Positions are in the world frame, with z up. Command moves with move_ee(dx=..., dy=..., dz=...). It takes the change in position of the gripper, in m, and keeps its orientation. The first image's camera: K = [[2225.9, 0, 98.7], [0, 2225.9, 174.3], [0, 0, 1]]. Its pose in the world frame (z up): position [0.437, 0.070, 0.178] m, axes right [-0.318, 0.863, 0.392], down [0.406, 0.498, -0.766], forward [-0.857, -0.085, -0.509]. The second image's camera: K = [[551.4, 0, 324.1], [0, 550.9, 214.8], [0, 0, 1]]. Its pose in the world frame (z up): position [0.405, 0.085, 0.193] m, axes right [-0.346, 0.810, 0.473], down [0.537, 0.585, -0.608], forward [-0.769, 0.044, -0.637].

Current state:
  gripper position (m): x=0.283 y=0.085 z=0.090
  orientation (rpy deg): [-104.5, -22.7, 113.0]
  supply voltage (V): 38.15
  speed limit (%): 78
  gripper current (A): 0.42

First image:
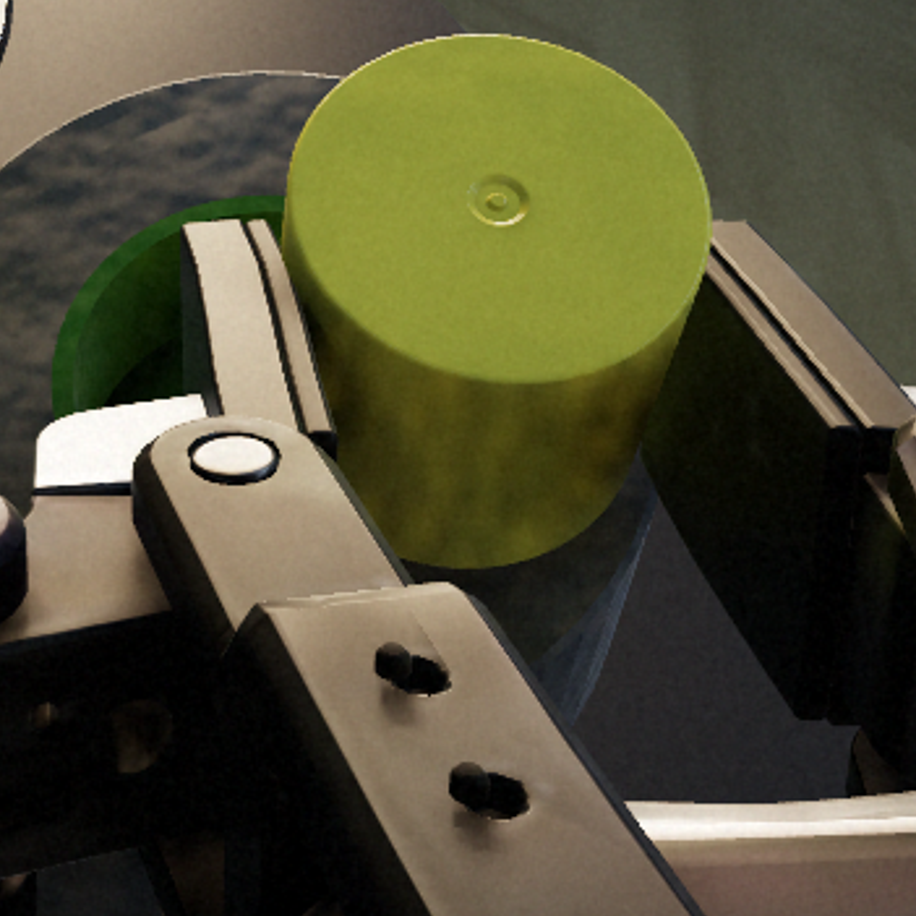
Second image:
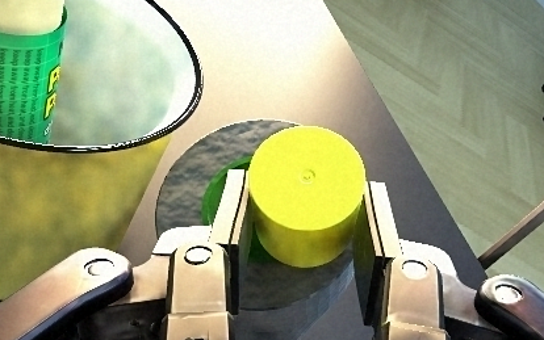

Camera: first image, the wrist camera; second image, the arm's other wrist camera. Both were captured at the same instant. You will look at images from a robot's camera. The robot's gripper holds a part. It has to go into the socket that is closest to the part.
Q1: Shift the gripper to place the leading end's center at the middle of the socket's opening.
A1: move_ee(dx=-0.003, dy=-0.013, dz=-0.009)
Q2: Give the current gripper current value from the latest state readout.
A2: 0.42 A
